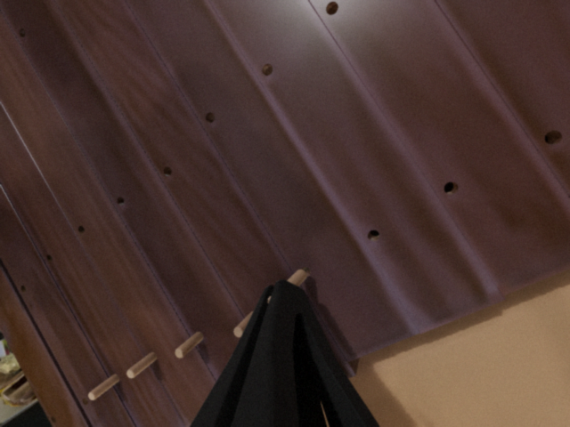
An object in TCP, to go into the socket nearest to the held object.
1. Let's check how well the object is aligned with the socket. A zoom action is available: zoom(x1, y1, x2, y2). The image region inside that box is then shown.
zoom(230, 210, 330, 310)
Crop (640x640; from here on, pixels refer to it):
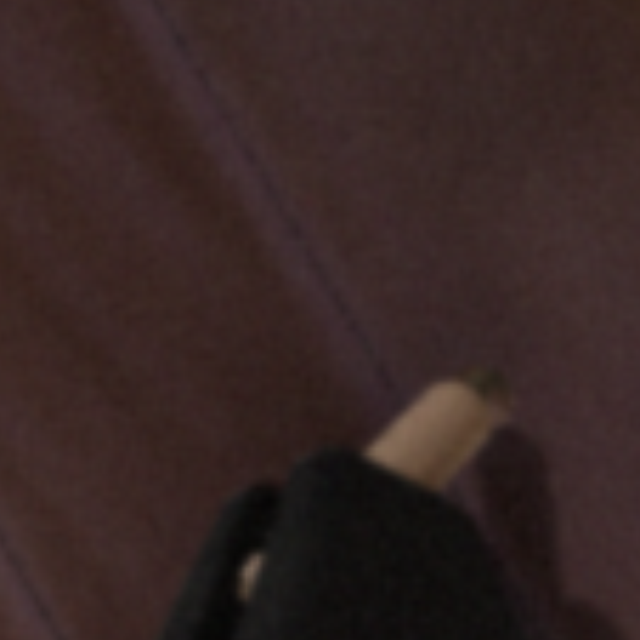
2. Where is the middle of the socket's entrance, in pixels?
(482, 397)
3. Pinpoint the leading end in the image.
(460, 412)
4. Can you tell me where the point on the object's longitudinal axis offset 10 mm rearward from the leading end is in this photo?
(405, 468)
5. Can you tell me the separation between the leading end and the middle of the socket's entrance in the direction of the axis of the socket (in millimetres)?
8.2 mm
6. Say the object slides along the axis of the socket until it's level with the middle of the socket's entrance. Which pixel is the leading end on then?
(488, 380)
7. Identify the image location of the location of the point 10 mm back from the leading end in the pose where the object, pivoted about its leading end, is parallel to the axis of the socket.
(421, 456)
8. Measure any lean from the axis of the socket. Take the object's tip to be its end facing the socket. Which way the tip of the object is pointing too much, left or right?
It points too much to the right.
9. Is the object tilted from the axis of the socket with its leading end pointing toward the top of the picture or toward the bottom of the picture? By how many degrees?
up, 6°
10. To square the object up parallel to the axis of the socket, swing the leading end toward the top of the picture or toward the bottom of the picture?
down
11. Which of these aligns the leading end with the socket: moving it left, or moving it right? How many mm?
left, 0.6 mm
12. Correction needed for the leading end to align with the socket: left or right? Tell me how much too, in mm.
left, 0.6 mm
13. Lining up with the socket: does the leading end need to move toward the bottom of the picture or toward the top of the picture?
down
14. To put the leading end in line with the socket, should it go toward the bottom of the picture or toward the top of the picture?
down
